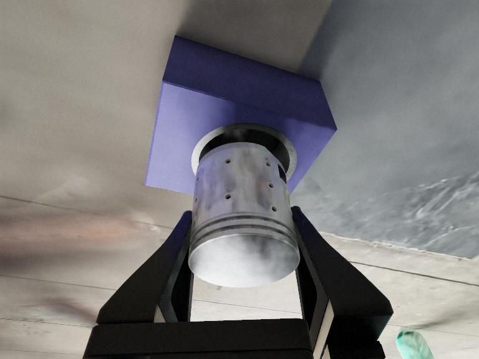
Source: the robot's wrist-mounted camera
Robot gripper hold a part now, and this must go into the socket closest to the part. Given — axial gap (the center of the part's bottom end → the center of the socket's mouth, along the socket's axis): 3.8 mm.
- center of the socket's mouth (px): (244, 164)
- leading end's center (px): (240, 175)
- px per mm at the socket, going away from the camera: 1.2
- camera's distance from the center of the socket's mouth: 18.9 cm
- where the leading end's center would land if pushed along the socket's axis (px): (240, 171)
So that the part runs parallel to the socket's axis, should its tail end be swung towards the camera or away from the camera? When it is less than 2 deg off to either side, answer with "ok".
ok
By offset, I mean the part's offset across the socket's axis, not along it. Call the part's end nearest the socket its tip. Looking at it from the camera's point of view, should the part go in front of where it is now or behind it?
front
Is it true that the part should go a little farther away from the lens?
No
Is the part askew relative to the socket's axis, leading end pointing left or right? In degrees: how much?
left, 1 deg
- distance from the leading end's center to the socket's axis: 6.2 mm
